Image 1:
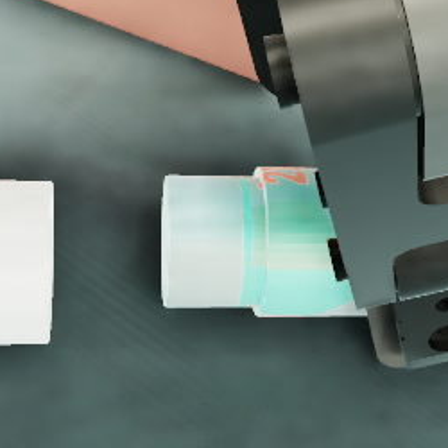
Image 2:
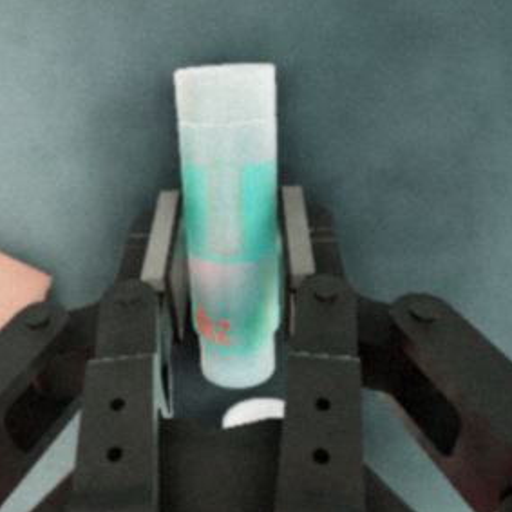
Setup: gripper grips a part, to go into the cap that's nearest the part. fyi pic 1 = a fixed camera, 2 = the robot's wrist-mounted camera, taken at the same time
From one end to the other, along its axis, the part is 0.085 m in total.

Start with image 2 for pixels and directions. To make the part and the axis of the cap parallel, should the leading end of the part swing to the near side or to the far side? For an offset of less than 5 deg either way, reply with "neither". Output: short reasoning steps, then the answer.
If it were straight, the part would be seen about 59° from end-on
It's seen about 57° from end-on
Its back end leans 59 - 57 = 2° to the near side, so its leading end points to the far side
So: neither

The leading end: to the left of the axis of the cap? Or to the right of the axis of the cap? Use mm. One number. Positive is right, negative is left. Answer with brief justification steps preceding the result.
Leading end at x=238, y=367, cap at x=263, y=421
Gap along the axis ≈ 17.5 mm
Pushed straight in, it lands at x=241, y=417
Its miss has a component of 21.9 px left
Scale that way ≈ 3.3 px/mm
Offset = 21.9 / 3.3 = 6.6 mm
So: -6.6

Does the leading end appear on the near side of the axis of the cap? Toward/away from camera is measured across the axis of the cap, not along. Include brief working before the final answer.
Image 2: leading end at x=238, y=367, cap at x=263, y=421
Image 1: leading end at x=164, y=240, cap at x=50, y=262
Let g be the gap along the axis, d the offset away from image 2's camera, and s the offset to the right in image 2
s ≈ -6.6 mm
In image 2 it looks 15.3 mm out along the axis: 0.8 g + 0.59 d + 0.01 s = 15.3
In image 1 it looks 17.7 mm out along the axis: 1.0 g + 0.03 d - 0.02 s = 17.7
Solving: g = 17.5 mm, d = 2.3 mm
So: no
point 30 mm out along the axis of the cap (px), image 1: x=246, y=264
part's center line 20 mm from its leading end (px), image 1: x=286, y=241
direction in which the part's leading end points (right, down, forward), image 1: [-0.98, -0.01, -0.18]
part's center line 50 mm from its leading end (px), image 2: x=230, y=205
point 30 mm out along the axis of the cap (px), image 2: x=259, y=332
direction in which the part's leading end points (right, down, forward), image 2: [0.06, 0.94, 0.35]
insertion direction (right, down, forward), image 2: [0.07, 0.94, 0.32]
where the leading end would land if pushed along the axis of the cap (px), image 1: x=52, y=239
